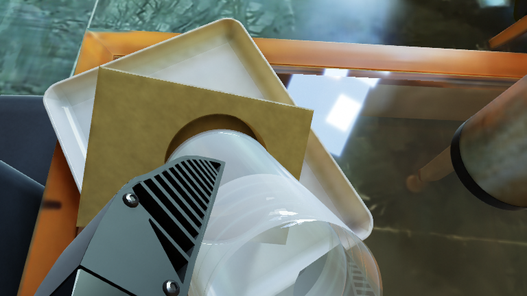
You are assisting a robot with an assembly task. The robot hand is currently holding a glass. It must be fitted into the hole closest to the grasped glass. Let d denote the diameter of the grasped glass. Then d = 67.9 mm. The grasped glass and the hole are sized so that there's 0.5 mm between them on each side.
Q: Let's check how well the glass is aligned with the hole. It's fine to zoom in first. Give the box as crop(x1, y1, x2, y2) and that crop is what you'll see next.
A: crop(50, 6, 340, 296)
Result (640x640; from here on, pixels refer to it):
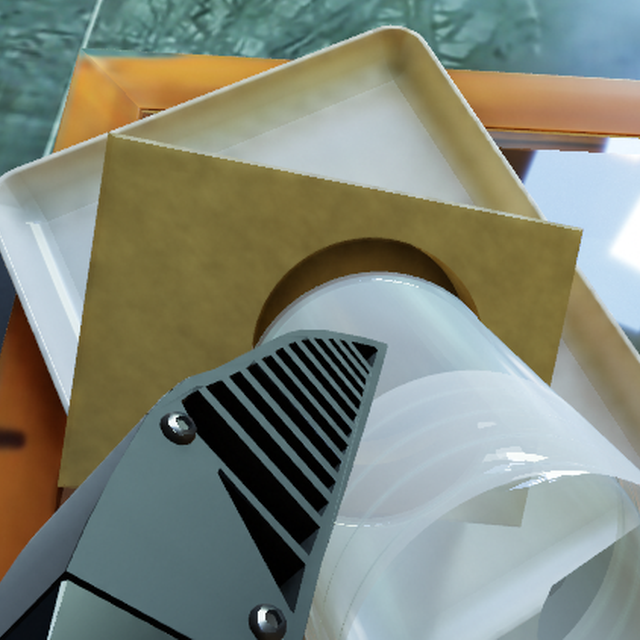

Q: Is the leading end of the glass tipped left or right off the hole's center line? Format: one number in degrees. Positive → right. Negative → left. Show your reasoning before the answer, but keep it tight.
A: Leading end at [376, 401]
50 mm back along its center line: [416, 465]
If it were straight, that would be at [412, 467]
The difference has a component of 4.7 px right
At about 4.95 px/mm, that's 4.7 / 4.95 = 0.9 mm
Its back end leans asin(0.9 / 50) = 1° that way, so its leading end points left
Final answer: -1

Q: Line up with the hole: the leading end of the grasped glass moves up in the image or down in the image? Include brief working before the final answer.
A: Leading end at [376, 401], hole at [372, 353]
Gap along the axis ≈ 31.8 mm
Pushed straight in, it lands at [361, 373]
Its miss has a component of 19.0 px down in the image
Scale that way ≈ 3.28 px/mm
Offset = 19.0 / 3.28 = 5.8 mm
Final answer: up

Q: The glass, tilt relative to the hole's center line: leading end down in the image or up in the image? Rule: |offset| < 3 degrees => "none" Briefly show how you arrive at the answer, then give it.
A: Leading end at [376, 401]
50 mm back along its center line: [416, 465]
If it were straight, that would be at [412, 467]
The difference has a component of 1.1 px up in the image
At about 4.77 px/mm, that's 1.1 / 4.77 = 0.2 mm
Its back end leans asin(0.2 / 50) = 0° that way
Final answer: none
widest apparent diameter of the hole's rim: 234 px
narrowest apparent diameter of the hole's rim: 224 px
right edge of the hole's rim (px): [484, 347]
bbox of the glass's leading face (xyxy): [241, 272, 501, 526]
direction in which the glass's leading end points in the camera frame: [-0.27, -0.15, 0.95]
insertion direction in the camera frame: [-0.25, -0.16, 0.95]
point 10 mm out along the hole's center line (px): [376, 360]
